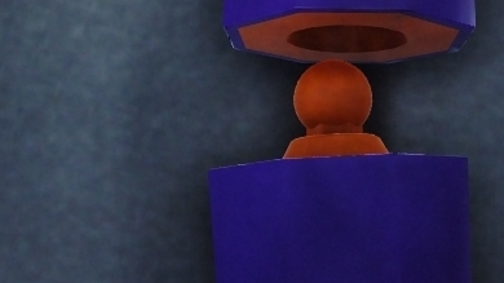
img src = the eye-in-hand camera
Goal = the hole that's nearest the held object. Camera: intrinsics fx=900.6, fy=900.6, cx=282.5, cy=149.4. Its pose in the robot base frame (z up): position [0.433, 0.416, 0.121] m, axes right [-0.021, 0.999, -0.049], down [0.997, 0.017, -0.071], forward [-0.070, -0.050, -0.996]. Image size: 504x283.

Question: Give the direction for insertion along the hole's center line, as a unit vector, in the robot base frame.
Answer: [-1.00, 0.00, -0.02]

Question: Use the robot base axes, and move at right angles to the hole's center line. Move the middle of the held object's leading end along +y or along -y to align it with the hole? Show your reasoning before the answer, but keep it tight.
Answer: Move right ≈ 2.3 mm, along [0.00, 1.00, 0.01]
Move farther from the camera ≈ 1.6 mm, along [0.02, 0.01, -1.00]
y: 2.3 × 1.0 + 1.6 × 0.01 = 2.3 mm
So: +y

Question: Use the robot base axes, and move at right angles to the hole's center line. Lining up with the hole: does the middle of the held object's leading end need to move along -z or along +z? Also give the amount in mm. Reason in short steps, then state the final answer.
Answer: Move right ≈ 2.3 mm, along [0.00, 1.00, 0.01]
Move farther from the camera ≈ 1.6 mm, along [0.02, 0.01, -1.00]
z: 2.3 × 0.01 + 1.6 × -1.0 = -1.6 mm
So: 1.6 mm -z

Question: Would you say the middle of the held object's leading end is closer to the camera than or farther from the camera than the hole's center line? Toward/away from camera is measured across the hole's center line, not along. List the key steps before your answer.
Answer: Leading end at (330, 60), hole at (347, 39)
Gap along the axis ≈ 3.4 mm
Pushed straight in, it lands at (331, 36)
Its miss has a component of 2.4 px closer to the camera
Scale that way ≈ 1.53 px/mm
Offset = 2.4 / 1.53 = 1.6 mm
So: Closer

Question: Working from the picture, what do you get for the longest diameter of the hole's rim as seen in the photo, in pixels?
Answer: 116

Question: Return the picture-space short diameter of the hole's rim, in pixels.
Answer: 25

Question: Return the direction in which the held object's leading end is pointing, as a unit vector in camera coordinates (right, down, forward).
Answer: [-0.05, -0.99, 0.10]

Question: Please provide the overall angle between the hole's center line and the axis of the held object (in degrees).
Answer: 4
